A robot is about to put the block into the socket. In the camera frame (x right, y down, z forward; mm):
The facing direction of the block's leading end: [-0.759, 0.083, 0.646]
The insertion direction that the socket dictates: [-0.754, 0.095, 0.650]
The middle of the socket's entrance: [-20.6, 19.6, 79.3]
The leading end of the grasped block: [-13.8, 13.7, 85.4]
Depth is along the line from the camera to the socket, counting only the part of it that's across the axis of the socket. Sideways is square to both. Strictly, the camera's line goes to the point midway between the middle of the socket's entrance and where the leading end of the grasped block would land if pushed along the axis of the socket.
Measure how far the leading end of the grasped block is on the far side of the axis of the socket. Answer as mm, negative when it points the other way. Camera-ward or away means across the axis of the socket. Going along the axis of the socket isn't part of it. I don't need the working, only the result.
+7.7
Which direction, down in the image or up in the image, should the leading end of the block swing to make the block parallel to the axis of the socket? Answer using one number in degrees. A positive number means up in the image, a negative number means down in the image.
-1
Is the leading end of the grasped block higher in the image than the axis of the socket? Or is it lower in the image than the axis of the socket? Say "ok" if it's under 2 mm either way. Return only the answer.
Higher
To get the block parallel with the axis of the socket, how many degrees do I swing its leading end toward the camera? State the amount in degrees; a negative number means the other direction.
-1
